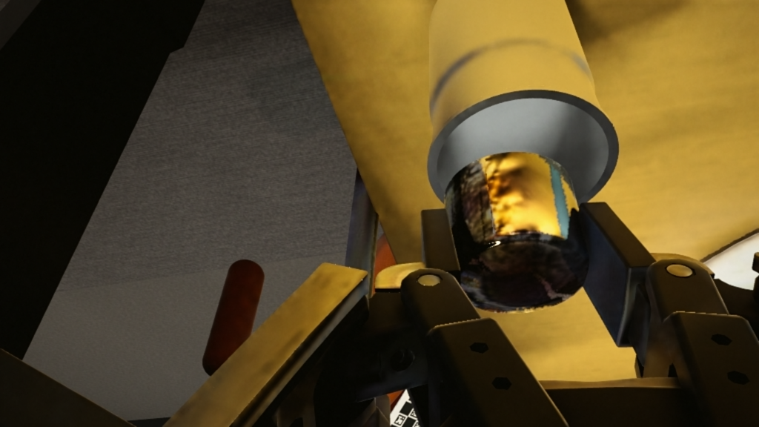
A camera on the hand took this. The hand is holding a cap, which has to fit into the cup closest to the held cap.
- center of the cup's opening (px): (520, 163)
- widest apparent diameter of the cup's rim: 173 px
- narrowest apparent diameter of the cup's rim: 120 px
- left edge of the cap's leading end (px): (445, 204)
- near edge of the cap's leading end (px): (499, 150)
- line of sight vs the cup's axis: 44 deg
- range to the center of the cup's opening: 19.5 cm
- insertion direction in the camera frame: [0.03, -0.74, 0.67]
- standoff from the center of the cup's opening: 1.24 cm
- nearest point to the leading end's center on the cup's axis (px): (525, 192)
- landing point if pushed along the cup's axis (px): (503, 166)
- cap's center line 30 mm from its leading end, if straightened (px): (519, 277)
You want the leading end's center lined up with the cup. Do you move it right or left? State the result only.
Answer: right
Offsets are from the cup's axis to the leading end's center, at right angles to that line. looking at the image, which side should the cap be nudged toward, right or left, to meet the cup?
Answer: right
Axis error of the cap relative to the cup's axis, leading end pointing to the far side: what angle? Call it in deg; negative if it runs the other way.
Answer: -1
